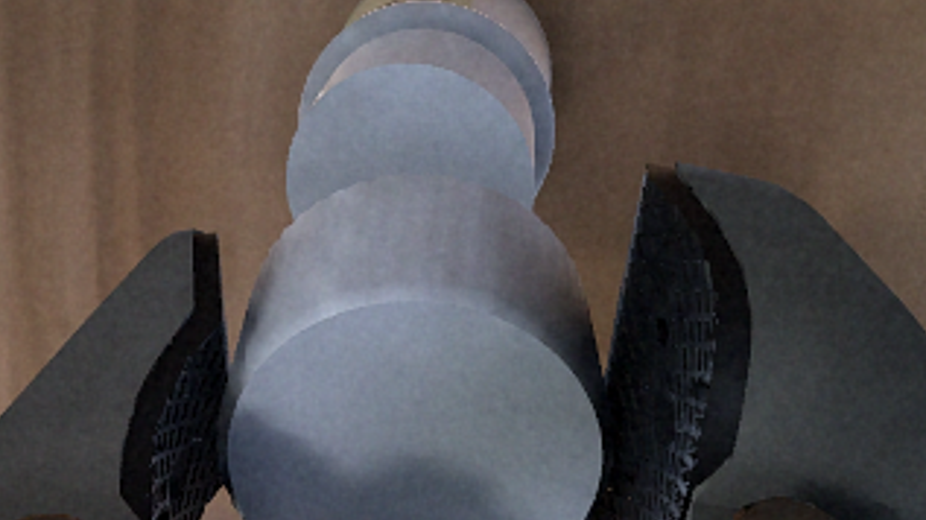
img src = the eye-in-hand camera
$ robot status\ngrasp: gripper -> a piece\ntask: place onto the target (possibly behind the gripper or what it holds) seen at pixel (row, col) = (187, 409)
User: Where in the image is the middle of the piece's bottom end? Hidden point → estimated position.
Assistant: (418, 329)
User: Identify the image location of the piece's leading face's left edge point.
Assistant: (251, 296)
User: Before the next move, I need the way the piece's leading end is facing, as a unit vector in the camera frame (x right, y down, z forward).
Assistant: [0.01, -0.48, 0.88]
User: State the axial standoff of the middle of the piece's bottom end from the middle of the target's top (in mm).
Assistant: 29.7 mm
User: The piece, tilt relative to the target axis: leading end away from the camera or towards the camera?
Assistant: Towards
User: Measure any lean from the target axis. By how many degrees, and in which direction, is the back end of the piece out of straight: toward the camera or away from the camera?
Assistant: 5°, away from the camera
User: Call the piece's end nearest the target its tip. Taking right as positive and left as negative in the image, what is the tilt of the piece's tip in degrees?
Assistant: -5°
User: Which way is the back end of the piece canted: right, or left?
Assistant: It's canted right.
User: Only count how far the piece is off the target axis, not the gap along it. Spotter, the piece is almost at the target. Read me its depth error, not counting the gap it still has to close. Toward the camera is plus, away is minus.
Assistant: -5.4 mm
